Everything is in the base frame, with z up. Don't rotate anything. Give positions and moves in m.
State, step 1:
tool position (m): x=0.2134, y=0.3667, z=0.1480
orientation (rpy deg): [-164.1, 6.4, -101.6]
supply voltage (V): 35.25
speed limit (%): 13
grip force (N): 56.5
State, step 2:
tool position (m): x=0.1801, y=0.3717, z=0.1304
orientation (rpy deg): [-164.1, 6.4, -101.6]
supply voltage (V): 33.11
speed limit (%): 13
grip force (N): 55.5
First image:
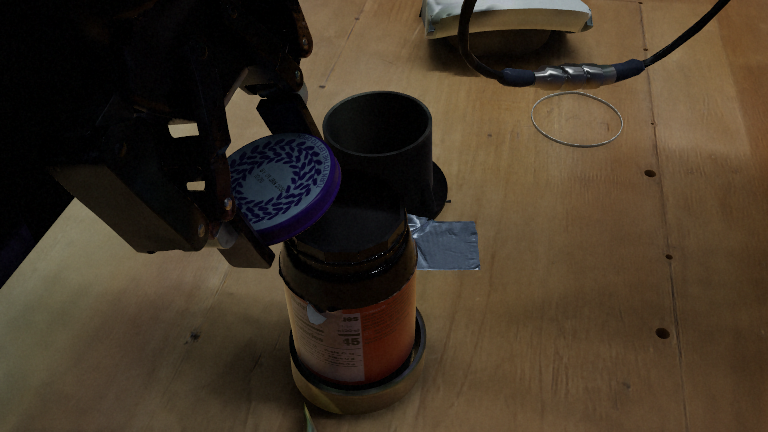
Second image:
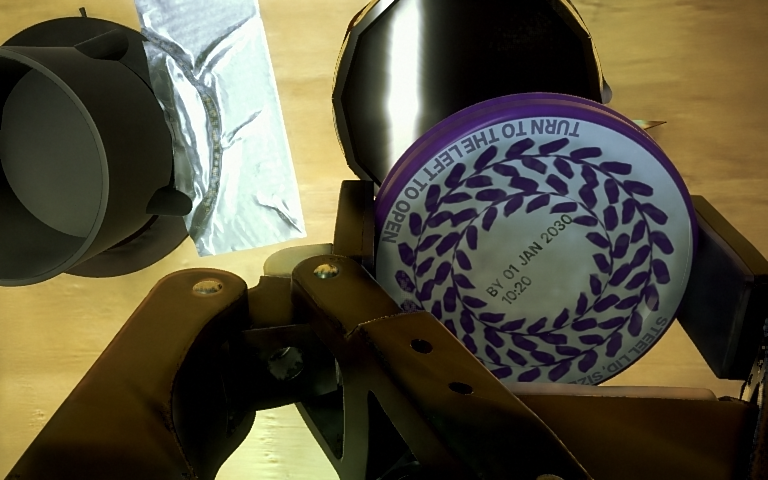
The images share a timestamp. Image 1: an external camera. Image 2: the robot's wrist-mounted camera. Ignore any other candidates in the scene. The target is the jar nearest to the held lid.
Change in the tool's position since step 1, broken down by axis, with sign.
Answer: x=-0.0333, y=0.0050, z=-0.0176
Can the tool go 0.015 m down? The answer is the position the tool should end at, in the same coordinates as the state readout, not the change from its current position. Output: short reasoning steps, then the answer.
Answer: Now at x=0.1801, y=0.3717, z=0.1304
Move by x=0.0000, y=0.0000, z=-0.0150
x: 0.1801 + 0.0000 = 0.1801
y: 0.3717 + 0.0000 = 0.3717
z: 0.1304 - 0.0150 = 0.1154
So: x=0.1801, y=0.3717, z=0.1154
